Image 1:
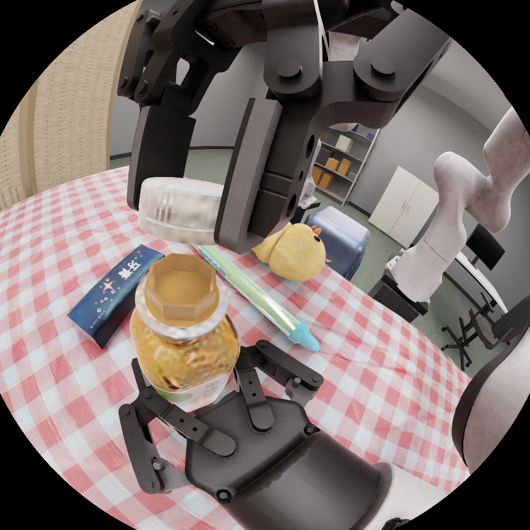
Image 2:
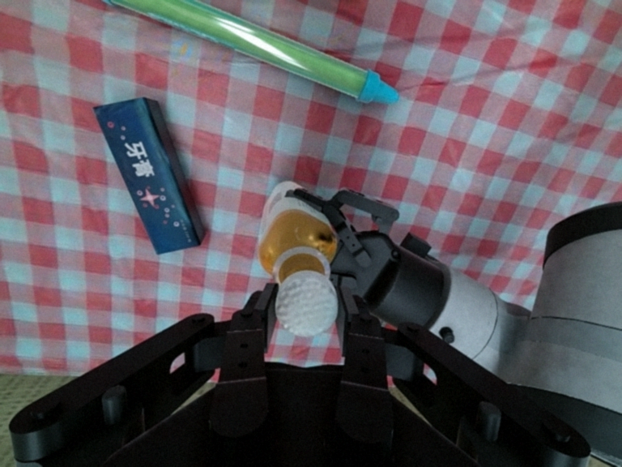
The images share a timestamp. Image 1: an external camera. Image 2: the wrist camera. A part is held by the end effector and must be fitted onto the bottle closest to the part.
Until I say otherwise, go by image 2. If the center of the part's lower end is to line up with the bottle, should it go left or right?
Left
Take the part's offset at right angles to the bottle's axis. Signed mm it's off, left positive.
-0.7 mm
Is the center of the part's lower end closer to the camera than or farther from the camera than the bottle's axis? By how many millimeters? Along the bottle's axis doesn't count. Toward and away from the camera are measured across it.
Closer, 3.4 mm
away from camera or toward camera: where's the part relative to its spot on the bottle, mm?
toward camera, 3.4 mm
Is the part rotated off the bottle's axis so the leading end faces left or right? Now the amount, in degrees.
Right, 5°
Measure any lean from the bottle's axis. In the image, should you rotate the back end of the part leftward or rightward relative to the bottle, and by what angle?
Rightward, 5°
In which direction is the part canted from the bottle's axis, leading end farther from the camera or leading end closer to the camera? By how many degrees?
Farther, 14°
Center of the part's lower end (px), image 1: [190, 224]
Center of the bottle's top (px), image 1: [181, 277]
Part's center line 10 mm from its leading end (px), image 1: [195, 194]
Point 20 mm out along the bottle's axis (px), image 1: [182, 235]
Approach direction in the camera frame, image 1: [-0.29, 0.72, 0.63]
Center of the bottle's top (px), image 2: [303, 282]
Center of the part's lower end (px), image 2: [307, 298]
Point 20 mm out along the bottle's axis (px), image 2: [306, 300]
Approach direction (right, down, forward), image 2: [-0.12, -0.39, 0.91]
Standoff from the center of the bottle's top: 23.2 mm
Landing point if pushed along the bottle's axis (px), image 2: [303, 277]
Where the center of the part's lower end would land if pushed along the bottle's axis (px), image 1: [187, 272]
